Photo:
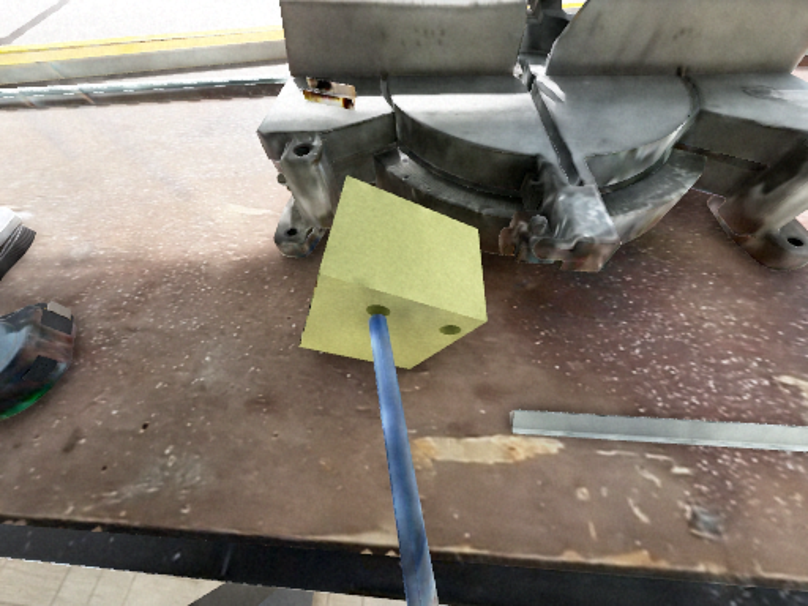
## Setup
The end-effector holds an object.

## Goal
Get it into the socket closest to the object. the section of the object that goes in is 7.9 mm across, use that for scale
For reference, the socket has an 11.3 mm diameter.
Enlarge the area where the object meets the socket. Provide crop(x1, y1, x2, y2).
crop(280, 260, 440, 420)
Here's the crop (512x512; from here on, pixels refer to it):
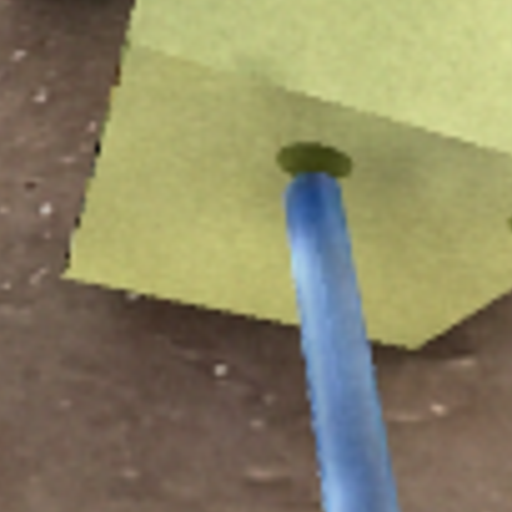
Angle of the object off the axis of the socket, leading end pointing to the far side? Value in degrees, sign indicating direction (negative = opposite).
7
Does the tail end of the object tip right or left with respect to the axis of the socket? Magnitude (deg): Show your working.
Leading end at (310, 183)
30 mm back along its center line: (343, 394)
If it were straight, that would be at (280, 405)
The difference has a component of 59.8 px right
At about 8.36 px/mm, that's 59.8 / 8.36 = 7.2 mm
Its tail end leans asin(7.2 / 30) = 14° that way, so its leading end points left
Final answer: Right, 14°
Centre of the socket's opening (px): (314, 163)
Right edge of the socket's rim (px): (353, 168)
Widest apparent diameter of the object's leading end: 58 px
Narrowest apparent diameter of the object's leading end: 32 px
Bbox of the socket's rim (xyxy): [275, 143, 353, 181]
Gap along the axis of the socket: 4.7 mm
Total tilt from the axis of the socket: 16°
